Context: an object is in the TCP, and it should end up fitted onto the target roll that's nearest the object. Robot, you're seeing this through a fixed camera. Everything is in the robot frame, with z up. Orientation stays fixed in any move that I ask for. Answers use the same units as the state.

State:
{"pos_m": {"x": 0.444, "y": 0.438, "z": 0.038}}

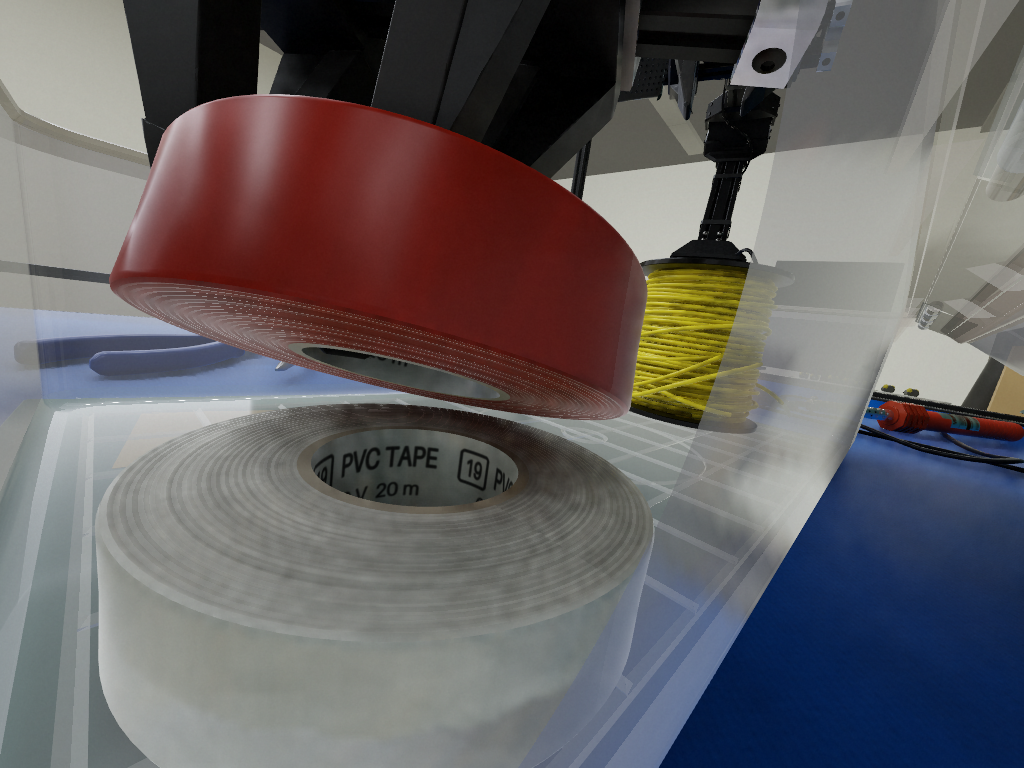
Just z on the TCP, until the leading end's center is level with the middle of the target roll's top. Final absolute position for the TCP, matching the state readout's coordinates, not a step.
{"x": 0.444, "y": 0.438, "z": 0.026}
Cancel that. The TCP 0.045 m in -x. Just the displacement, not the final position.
{"x": -0.045, "y": 0.000, "z": 0.000}
